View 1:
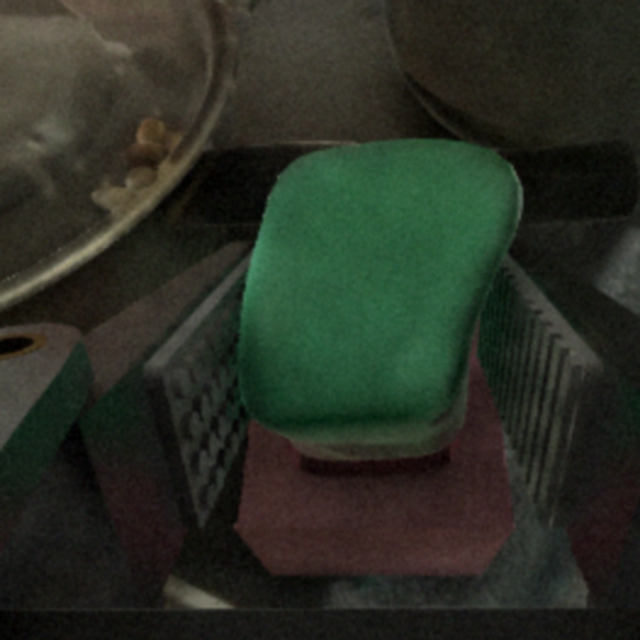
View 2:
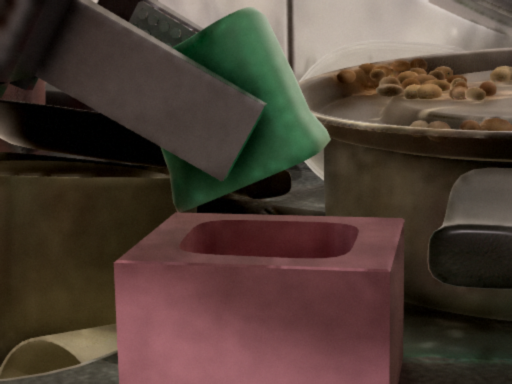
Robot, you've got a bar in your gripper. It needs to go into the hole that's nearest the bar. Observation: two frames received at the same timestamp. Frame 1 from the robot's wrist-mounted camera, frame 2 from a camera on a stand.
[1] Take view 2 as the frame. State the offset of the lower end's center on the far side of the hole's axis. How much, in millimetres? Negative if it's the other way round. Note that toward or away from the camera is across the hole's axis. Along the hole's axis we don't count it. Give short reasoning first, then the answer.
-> View 2: lower end at (253, 175), hole at (269, 237)
View 1: lower end at (376, 353), hole at (375, 384)
Let g be the gap along the axis, d the offset away from view 2's camera, and s the offset to the right in view 2
s ≈ -4.2 mm
In view 2 it looks 18.2 mm out along the axis: 0.97 g + 0.24 d = 18.2
In view 1 it looks 0.4 mm across the axis (right is positive): -0.99 d - 0.17 s = 0.4
Solving: g = 18.7 mm, d = 0.3 mm
Answer: +0.3

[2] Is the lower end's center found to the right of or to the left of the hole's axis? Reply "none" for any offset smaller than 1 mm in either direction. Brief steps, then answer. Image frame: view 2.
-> Lower end at (253, 175), hole at (269, 237)
Gap along the axis ≈ 18.6 mm
Pushed straight in, it lands at (255, 237)
Its miss has a component of 14.2 px to the left
Scale that way ≈ 3.4 px/mm
Offset = 14.2 / 3.4 = 4.2 mm
Answer: left

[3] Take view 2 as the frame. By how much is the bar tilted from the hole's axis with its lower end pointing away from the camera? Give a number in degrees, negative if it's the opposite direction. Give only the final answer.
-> -5

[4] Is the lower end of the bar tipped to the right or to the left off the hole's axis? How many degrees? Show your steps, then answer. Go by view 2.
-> Lower end at (253, 175)
30 mm back along its center line: (211, 80)
If it were straight, that would be at (252, 71)
The difference has a component of 41.2 px to the left
At about 3.49 px/mm, that's 41.2 / 3.49 = 11.8 mm
Its top leans asin(11.8 / 30) = 23° that way, so its lower end points to the right
Answer: right, 23 deg
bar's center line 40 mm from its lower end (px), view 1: (374, 290)
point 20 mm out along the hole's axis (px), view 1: (374, 335)
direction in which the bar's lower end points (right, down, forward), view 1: [0.00, 0.09, 1.00]
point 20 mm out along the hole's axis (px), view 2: (268, 170)
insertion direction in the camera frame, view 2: [0.02, 0.98, 0.20]
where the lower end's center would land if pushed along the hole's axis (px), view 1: (377, 398)

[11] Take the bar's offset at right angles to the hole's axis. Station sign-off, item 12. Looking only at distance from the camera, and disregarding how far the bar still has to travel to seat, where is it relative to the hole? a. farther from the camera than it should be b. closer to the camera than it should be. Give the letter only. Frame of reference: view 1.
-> b
